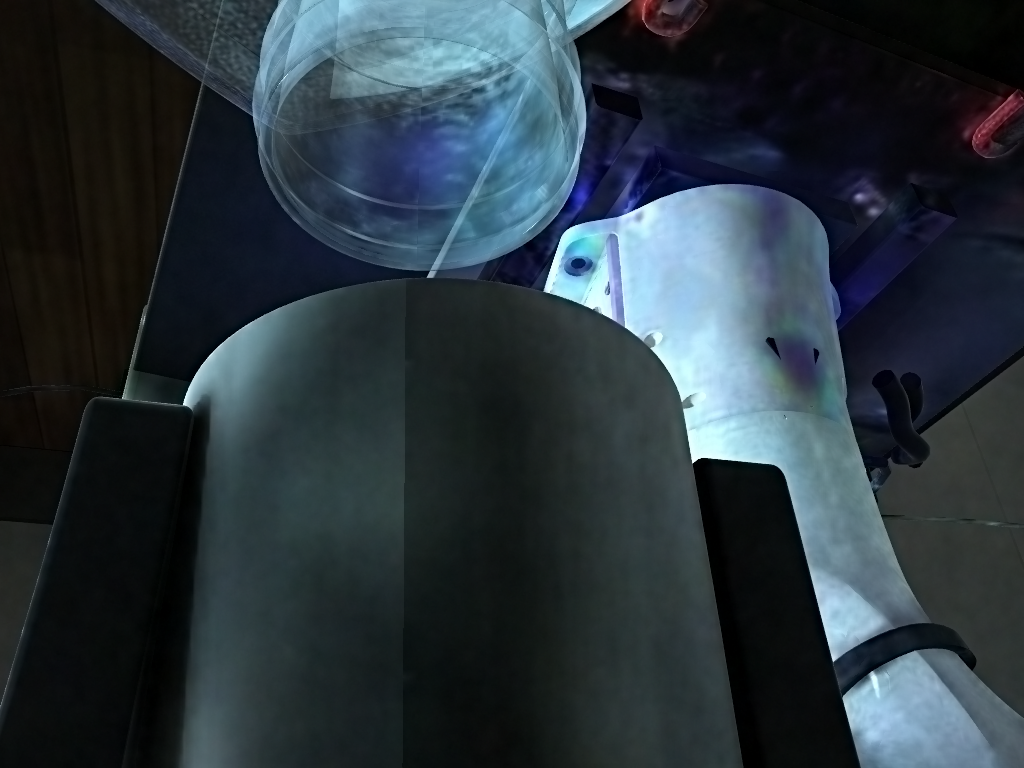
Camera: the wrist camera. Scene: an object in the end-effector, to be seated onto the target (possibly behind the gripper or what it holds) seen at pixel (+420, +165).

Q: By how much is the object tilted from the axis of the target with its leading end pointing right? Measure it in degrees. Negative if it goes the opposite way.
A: -1
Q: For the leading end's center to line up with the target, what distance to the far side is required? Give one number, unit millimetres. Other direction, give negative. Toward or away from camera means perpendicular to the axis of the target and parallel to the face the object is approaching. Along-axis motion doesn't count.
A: -1
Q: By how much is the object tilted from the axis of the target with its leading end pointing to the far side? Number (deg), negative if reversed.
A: 1
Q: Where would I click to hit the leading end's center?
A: (437, 441)
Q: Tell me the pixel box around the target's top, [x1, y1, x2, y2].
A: [259, 24, 580, 274]
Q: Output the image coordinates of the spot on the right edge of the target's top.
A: (580, 170)
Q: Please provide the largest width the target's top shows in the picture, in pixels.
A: 321 px
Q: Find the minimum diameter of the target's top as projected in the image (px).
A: 248 px
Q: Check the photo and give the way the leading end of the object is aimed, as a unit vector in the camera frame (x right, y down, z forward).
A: [-0.05, -0.79, 0.62]
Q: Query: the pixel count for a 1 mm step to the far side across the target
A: 7.2
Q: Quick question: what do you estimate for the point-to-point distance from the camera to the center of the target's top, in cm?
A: 11.3 cm
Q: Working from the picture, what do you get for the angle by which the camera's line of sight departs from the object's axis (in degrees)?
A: 55 deg
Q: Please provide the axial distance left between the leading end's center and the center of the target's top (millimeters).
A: 36 mm
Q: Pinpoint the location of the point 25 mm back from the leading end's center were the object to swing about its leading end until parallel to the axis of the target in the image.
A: (434, 726)
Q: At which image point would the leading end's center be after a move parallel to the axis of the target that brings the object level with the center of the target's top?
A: (439, 170)
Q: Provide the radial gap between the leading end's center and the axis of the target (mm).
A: 2 mm
